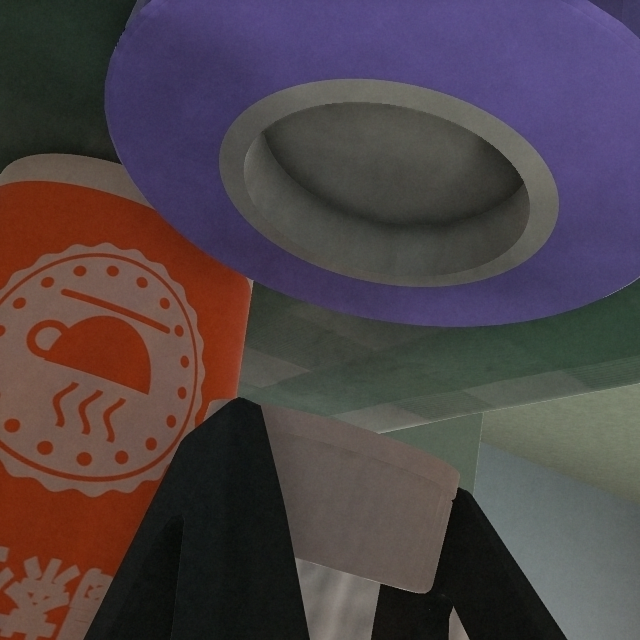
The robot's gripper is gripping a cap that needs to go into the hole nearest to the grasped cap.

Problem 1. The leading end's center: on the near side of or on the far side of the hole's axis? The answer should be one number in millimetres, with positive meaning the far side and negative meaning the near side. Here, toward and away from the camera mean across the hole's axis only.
20.8
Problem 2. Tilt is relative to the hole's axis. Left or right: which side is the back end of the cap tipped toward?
Left
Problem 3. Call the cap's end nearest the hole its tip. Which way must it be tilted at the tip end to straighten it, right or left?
left
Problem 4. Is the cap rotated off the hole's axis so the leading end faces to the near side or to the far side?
near side
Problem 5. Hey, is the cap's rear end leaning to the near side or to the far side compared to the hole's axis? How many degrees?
5° to the far side
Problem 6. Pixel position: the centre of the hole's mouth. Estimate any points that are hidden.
(381, 205)
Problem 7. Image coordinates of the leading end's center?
(332, 442)
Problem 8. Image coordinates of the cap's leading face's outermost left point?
(210, 407)
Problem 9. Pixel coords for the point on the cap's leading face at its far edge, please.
(329, 458)
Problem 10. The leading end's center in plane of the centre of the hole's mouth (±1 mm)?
no
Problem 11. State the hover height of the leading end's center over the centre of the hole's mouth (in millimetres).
28.7
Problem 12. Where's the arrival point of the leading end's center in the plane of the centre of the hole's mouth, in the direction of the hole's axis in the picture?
(367, 275)
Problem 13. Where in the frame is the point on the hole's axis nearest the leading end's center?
(339, 402)
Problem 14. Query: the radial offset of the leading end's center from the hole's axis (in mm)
20.8
